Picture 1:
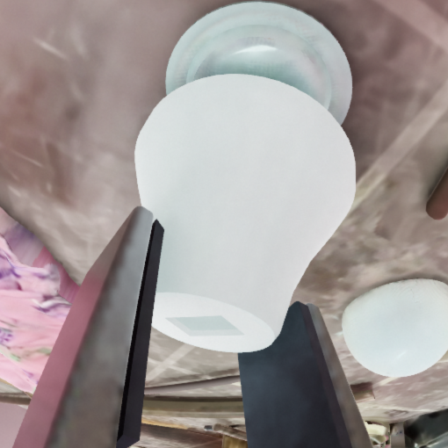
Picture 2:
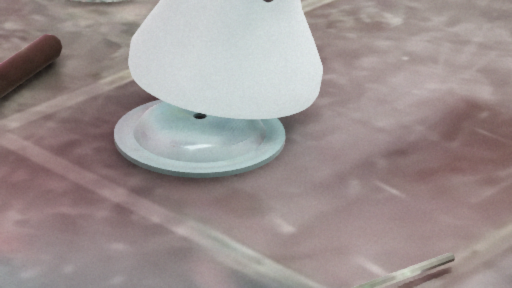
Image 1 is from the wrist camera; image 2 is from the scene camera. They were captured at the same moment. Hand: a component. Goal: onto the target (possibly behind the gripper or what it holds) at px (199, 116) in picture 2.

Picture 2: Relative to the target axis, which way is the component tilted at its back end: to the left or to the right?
Right
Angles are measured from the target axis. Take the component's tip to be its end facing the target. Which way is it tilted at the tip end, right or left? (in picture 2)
left
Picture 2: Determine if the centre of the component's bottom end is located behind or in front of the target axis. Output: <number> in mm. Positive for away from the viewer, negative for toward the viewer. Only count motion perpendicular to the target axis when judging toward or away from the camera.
14.9
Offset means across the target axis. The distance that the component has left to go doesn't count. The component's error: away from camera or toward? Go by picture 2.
Away from the camera.
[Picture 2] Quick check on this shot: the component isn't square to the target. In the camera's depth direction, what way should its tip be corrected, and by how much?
Away from the camera, 3°
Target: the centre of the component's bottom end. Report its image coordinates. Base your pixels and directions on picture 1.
[246, 164]
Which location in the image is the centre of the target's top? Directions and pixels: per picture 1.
[257, 103]
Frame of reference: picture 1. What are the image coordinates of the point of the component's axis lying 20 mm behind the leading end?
[231, 222]
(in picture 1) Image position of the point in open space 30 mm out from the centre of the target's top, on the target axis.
[250, 182]
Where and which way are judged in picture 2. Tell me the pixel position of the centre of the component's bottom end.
[223, 79]
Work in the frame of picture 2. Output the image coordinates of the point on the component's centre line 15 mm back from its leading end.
[230, 33]
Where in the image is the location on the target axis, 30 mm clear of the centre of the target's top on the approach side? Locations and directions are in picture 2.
[200, 22]
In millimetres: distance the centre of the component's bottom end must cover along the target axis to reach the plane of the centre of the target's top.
4.9 mm
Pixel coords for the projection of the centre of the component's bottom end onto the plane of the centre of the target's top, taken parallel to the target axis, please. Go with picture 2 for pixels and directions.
[223, 94]
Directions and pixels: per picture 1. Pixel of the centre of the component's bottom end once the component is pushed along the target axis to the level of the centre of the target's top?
[247, 153]
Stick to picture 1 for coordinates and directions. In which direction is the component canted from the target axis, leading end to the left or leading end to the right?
Right
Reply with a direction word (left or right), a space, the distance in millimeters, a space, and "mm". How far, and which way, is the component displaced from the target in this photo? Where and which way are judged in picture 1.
left 1.3 mm
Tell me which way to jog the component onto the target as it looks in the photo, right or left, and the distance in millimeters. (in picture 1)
Right, 1.3 millimeters
